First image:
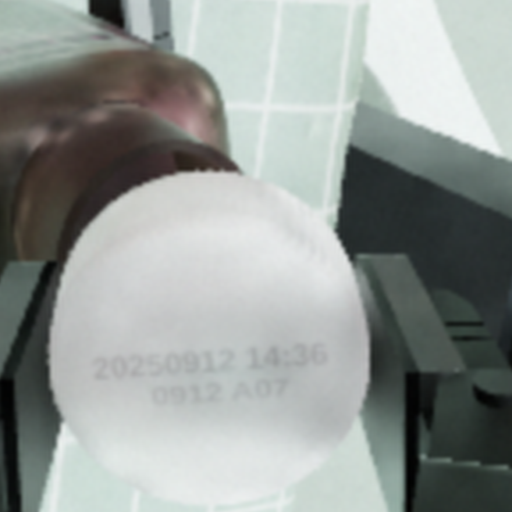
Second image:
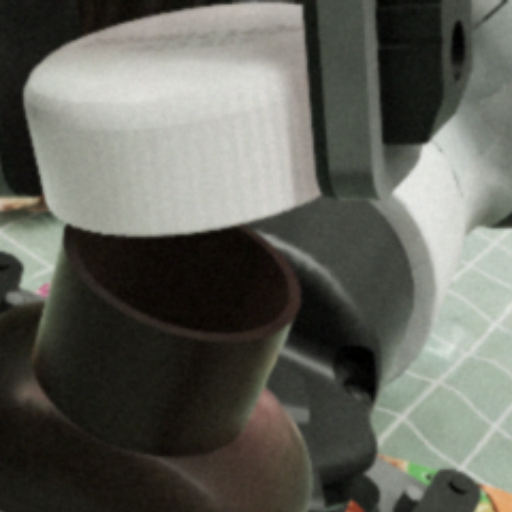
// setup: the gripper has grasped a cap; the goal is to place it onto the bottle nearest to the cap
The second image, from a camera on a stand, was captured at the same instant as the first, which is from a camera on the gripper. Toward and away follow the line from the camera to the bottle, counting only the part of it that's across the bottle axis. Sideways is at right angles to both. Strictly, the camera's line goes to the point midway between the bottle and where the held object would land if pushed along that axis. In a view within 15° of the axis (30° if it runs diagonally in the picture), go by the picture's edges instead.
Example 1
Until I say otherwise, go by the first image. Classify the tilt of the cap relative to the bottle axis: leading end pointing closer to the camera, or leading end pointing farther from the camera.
Farther
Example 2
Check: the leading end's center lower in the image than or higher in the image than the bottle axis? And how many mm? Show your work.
Leading end at (208, 310), bottle at (163, 251)
Gap along the axis ≈ 15.8 mm
Pushed straight on, it lands at (159, 269)
Its miss has a component of 15.8 px down in the image
Scale that way ≈ 6.72 px/mm
Offset = 15.8 / 6.72 = 2.4 mm
Final answer: 2.4 mm lower
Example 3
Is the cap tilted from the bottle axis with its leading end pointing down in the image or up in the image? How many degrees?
21° up
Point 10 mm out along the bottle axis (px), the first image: (192, 275)
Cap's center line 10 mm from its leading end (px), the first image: (208, 348)
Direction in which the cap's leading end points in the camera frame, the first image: [0.02, -0.26, 0.97]
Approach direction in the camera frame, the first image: [-0.44, -0.18, 0.88]
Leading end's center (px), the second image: (204, 169)
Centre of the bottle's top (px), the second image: (184, 262)
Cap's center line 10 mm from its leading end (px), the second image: (191, 94)
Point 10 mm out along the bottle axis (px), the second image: (204, 202)
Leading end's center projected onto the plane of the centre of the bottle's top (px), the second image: (172, 267)
